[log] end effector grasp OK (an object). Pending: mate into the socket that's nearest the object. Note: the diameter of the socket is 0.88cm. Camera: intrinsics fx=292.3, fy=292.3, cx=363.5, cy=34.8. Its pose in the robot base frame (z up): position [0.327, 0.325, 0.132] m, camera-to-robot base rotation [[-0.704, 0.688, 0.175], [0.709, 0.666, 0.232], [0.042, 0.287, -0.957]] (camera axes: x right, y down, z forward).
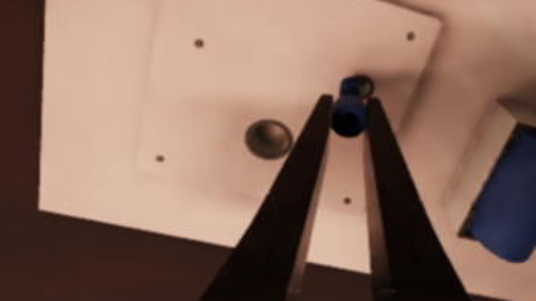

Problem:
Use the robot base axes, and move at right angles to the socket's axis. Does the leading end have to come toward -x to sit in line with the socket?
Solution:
Yes
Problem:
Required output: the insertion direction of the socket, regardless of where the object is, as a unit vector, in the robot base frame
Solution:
[0.00, 0.00, -1.00]
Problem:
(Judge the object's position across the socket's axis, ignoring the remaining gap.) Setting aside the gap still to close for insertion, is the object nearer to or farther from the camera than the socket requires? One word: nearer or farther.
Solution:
nearer
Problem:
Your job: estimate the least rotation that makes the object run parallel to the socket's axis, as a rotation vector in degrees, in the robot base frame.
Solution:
[0, 0, 0]
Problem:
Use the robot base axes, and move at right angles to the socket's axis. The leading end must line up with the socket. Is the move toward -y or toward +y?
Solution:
+y
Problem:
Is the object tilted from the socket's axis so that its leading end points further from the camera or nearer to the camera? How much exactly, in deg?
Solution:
0 deg
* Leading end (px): (349, 85)
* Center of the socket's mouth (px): (360, 87)
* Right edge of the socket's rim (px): (370, 87)
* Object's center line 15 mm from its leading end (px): (349, 103)
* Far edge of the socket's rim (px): (360, 97)
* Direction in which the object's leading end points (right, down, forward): [-0.04, -0.29, 0.96]
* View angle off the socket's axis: 27 deg
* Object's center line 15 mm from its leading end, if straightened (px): (349, 103)
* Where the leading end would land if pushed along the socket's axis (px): (349, 82)
